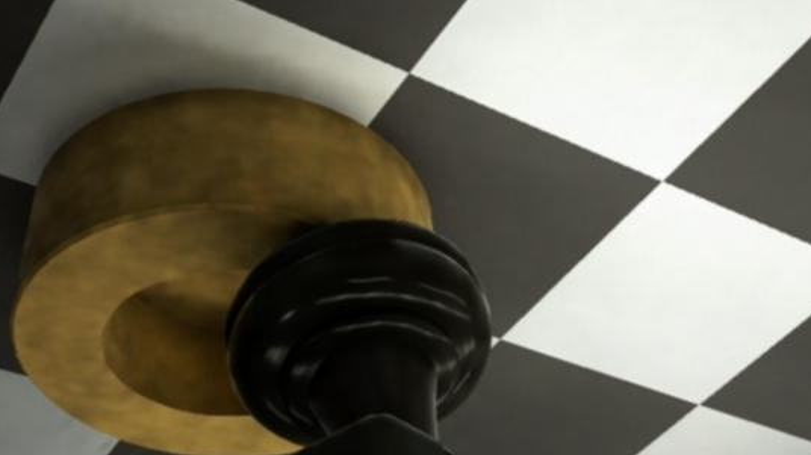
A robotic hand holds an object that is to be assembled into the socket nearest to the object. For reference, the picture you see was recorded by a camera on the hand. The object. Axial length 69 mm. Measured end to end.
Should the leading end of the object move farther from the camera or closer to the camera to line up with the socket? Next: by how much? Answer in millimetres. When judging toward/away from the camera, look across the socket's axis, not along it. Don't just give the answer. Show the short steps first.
Leading end at [354, 316], socket at [230, 347]
Gap along the axis ≈ 9.0 mm
Pushed straight in, it lands at [353, 255]
Its miss has a component of 94.9 px closer to the camera
Scale that way ≈ 5.2 px/mm
Offset = 94.9 / 5.2 = 18.2 mm
So: Farther, 18.2 mm
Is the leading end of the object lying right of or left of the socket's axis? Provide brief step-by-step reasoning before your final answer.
Leading end at [354, 316], socket at [230, 347]
Gap along the axis ≈ 9.0 mm
Pushed straight in, it lands at [353, 255]
Its miss has a component of 120.6 px right
Scale that way ≈ 8.48 px/mm
Offset = 120.6 / 8.48 = 14.2 mm
So: Right
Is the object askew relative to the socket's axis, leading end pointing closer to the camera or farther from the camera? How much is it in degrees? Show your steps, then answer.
Leading end at [354, 316]
10 mm back along its center line: [368, 375]
If it were straight, that would be at [355, 389]
The difference has a component of 11.5 px closer to the camera
At about 5.48 px/mm, that's 11.5 / 5.48 = 2.1 mm
Its tail end leans asin(2.1 / 10) = 12° that way, so its leading end points farther from the camera
So: Farther, 12 degrees
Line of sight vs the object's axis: 41 degrees
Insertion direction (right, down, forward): [-0.10, -0.75, 0.66]
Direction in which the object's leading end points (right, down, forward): [-0.26, -0.59, 0.77]
